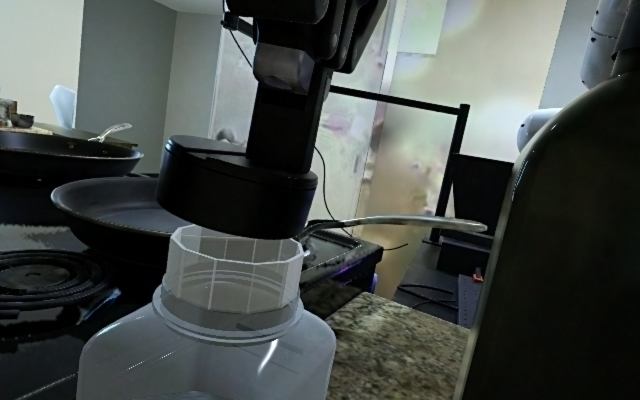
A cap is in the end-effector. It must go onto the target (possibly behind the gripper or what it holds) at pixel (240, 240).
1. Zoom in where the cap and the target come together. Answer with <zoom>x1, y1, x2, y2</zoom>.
<zoom>70, 0, 390, 320</zoom>
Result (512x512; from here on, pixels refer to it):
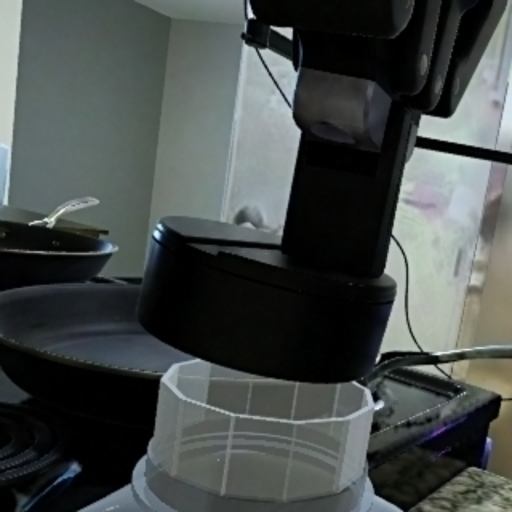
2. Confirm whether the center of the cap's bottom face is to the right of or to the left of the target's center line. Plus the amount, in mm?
4 mm left
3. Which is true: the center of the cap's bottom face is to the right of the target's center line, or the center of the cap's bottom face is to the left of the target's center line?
Left
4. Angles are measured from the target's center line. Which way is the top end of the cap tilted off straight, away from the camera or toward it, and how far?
Toward the camera, 2.8 degrees
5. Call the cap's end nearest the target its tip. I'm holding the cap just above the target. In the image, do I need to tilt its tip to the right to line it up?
Yes
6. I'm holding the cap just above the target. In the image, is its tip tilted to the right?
No
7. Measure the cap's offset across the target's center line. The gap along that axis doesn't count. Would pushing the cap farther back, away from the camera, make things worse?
Yes
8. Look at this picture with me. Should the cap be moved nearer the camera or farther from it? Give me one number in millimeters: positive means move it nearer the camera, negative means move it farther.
+2 mm
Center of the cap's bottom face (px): [260, 337]
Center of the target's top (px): [272, 385]
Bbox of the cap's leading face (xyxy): [134, 299, 373, 384]
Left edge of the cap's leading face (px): [137, 308]
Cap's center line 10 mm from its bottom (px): [270, 297]
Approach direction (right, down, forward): [-0.17, 0.97, 0.16]
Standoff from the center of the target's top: 10 mm
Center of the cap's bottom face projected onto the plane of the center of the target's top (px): [254, 379]
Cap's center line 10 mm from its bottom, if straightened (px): [266, 296]
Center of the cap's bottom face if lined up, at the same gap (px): [278, 342]
